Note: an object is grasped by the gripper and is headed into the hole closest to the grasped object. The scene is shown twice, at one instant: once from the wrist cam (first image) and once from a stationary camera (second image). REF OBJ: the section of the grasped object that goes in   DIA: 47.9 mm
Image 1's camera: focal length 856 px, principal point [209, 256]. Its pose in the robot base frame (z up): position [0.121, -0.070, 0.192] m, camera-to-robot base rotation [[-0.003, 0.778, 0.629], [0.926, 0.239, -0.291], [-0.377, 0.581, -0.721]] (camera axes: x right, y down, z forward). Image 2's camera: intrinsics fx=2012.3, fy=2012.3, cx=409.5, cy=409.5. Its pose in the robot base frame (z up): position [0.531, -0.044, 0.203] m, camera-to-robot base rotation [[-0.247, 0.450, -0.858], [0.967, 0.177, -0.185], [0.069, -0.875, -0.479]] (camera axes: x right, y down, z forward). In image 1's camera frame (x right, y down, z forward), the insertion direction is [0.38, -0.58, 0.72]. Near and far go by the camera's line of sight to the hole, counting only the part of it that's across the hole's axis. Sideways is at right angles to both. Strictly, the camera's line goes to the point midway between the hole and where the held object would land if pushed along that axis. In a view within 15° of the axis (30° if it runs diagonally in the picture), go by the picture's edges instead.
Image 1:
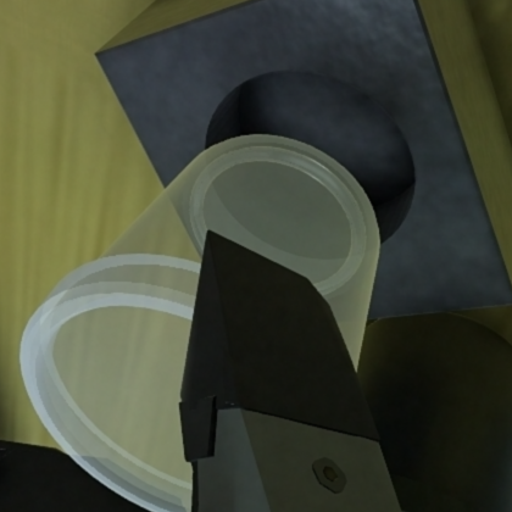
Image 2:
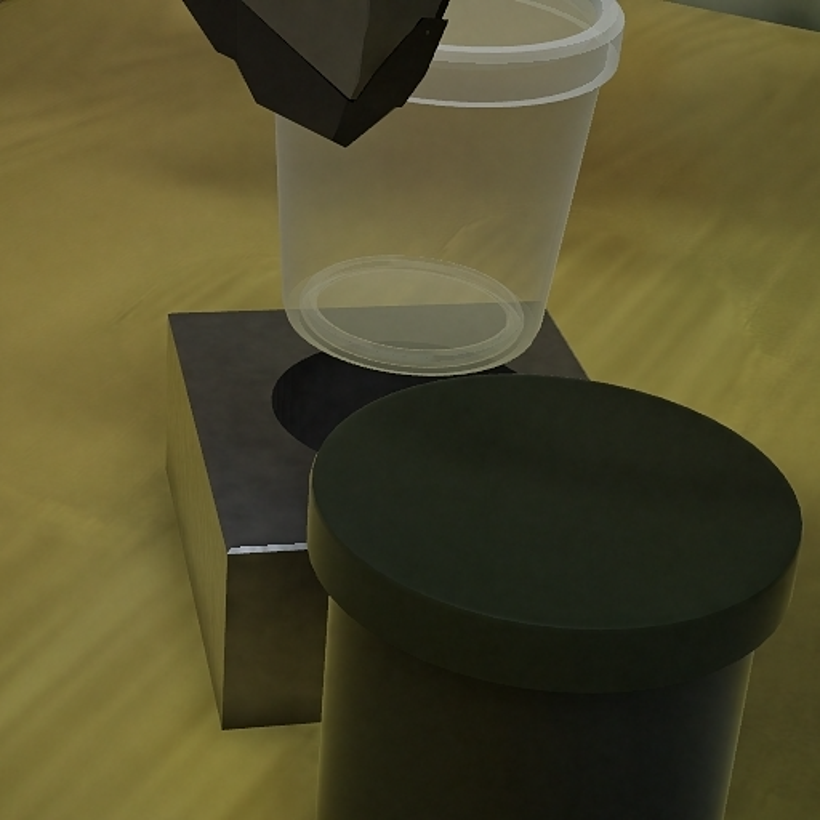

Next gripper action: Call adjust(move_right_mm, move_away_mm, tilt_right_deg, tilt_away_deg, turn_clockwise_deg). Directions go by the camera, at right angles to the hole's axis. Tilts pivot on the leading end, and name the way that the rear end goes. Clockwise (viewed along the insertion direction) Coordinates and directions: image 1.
adjust(-0.3, -2.3, -2, 0, 0)
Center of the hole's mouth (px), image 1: [305, 171]
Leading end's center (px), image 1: [277, 222]
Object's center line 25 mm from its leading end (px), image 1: [238, 296]
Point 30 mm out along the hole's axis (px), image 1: [260, 248]
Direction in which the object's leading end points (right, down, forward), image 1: [0.35, -0.60, 0.72]
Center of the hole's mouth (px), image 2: [410, 404]
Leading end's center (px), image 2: [411, 318]
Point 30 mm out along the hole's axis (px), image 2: [422, 248]
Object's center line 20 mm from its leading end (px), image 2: [421, 211]
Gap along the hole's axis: 17.6 mm
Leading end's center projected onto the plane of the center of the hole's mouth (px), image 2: [404, 409]
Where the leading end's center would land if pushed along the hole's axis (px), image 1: [302, 178]
